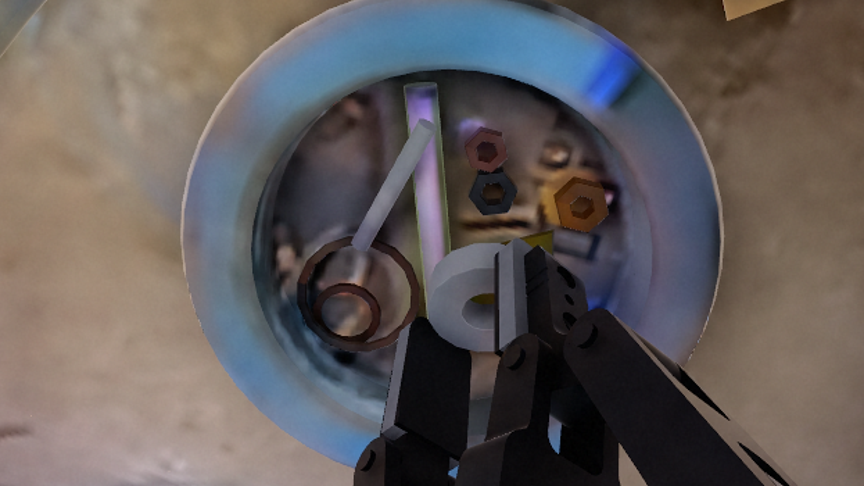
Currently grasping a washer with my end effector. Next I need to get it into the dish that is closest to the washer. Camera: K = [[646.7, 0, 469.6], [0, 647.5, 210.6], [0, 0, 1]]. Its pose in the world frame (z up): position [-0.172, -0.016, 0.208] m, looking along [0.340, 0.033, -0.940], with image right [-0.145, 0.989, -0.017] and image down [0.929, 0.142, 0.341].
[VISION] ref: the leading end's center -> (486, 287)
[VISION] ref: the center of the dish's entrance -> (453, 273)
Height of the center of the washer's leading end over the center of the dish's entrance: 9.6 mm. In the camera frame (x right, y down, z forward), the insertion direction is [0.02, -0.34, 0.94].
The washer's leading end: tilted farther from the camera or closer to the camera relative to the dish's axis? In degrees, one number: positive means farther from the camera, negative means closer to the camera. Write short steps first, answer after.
Leading end at (486, 287)
10 mm back along its center line: (487, 312)
If it were straight, that would be at (487, 303)
The difference has a component of 9.4 px farther from the camera
At about 3.22 px/mm, that's 9.4 / 3.22 = 2.9 mm
Its tail end leans asin(2.9 / 10) = 17° that way, so its leading end points closer to the camera
Answer: -17
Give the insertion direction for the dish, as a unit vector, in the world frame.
[0.00, 0.00, -1.00]
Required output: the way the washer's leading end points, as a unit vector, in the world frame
[-0.29, -0.07, -0.96]
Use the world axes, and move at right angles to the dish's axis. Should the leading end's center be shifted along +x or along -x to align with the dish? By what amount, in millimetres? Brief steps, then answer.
Move right ≈ -10.0 mm, along [-0.11, 0.99, 0.00]
Move farther from the camera ≈ 0.5 mm, along [0.99, 0.11, 0.00]
x: -10.0 × -0.11 + 0.5 × 0.99 = 1.6 mm
Answer: +x, 1.6 mm
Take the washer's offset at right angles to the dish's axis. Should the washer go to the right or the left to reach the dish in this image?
The left
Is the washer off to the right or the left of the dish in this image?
The right
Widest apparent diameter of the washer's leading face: 116 px
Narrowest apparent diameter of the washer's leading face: 84 px
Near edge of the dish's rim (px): (460, 66)
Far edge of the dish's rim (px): (448, 440)
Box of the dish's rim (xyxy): [250, 67, 658, 439]
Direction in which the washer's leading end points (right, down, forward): [-0.01, -0.60, 0.80]
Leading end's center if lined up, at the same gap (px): (452, 287)
